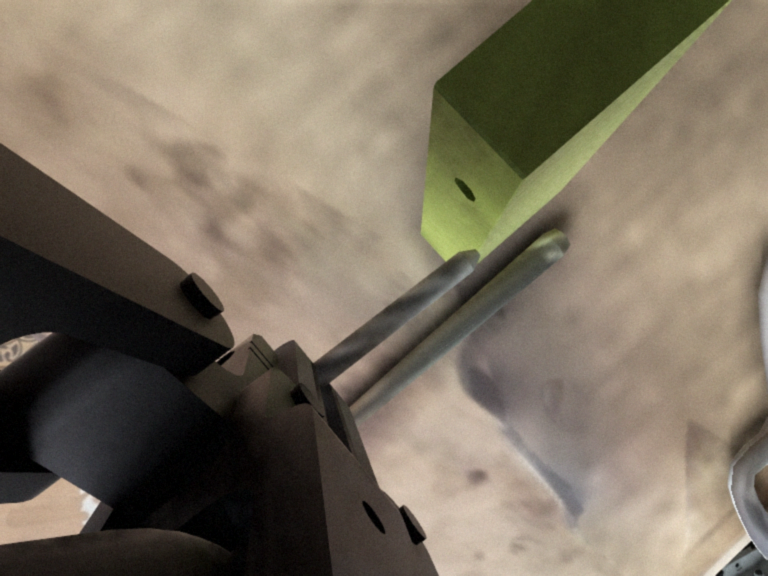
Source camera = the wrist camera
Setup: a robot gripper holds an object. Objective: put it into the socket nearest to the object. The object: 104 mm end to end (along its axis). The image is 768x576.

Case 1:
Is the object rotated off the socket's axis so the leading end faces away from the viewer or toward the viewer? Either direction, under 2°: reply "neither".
neither
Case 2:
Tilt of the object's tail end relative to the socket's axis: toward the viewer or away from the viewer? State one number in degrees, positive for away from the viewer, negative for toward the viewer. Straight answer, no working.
0
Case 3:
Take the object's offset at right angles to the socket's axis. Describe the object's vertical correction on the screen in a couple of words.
Move it up
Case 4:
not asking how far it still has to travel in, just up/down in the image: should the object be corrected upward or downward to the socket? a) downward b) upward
b
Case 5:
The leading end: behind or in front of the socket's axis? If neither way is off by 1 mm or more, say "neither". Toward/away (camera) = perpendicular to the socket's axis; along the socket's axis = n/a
Behind
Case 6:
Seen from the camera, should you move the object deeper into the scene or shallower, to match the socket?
Shallower
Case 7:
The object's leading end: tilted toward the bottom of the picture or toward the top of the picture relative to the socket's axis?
Down
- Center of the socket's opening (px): [464, 189]
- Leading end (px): [477, 252]
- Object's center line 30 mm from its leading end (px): [361, 342]
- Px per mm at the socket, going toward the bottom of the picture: 5.1
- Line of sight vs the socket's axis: 74°
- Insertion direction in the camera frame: [0.75, -0.66, 0.05]
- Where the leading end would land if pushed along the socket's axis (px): [495, 236]
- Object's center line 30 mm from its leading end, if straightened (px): [367, 349]
